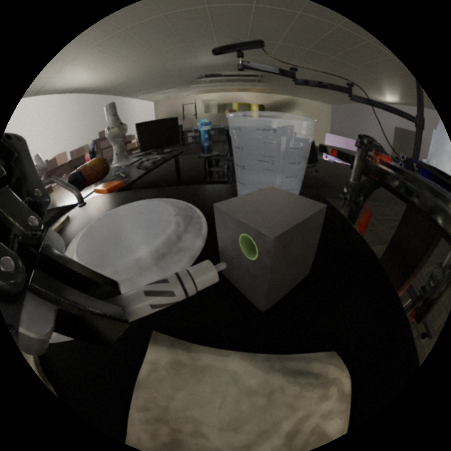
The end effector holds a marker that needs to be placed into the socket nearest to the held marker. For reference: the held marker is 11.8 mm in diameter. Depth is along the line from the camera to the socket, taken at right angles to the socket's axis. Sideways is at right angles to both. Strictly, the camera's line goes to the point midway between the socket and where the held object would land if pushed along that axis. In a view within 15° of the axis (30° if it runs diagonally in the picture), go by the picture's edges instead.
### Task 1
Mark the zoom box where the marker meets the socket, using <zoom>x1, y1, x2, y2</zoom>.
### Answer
<zoom>130, 180, 310, 360</zoom>
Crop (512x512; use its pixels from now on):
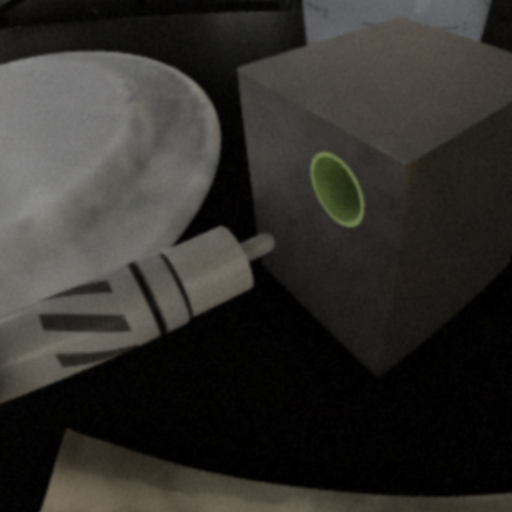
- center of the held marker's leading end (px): (273, 239)
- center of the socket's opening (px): (336, 190)
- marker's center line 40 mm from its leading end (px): (42, 343)
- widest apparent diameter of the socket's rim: 71 px
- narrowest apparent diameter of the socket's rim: 37 px
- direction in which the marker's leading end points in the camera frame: [0.83, -0.32, 0.45]
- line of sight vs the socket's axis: 59°
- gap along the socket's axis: 14 mm
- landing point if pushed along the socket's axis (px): (338, 204)

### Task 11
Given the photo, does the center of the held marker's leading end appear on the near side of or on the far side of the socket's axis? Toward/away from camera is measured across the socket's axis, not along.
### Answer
far side

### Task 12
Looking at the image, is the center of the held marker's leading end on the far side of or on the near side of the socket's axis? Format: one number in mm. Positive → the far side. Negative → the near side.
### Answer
2
